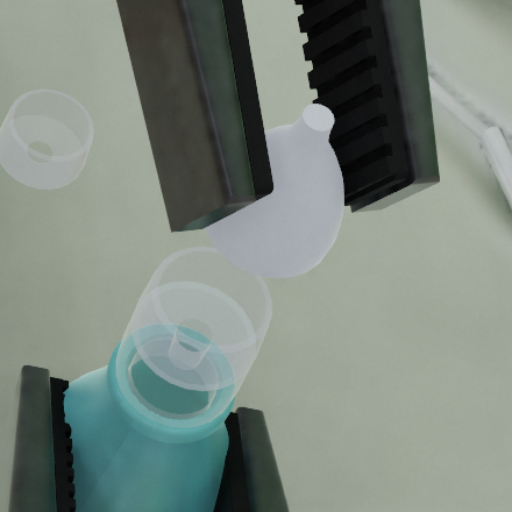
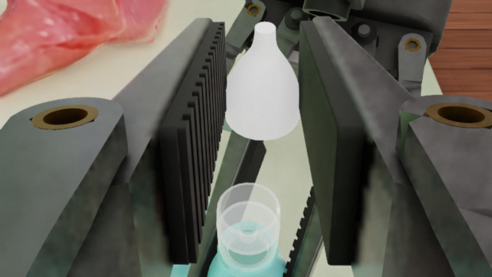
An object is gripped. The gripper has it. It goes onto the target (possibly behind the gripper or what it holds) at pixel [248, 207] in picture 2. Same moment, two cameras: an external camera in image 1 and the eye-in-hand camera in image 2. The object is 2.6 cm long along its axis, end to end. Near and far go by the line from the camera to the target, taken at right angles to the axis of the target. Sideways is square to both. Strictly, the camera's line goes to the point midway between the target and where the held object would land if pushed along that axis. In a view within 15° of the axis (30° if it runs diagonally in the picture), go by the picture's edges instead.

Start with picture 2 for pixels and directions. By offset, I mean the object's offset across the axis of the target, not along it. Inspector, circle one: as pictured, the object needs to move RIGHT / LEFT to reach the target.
Left
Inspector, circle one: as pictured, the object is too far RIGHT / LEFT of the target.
Right
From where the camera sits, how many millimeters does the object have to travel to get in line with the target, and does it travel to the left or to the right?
3.3 mm, to the left
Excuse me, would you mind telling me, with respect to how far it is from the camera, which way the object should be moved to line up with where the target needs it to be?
Nearer the camera
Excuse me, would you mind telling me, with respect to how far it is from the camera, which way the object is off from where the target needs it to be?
Too far from the camera
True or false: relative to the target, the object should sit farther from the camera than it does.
False
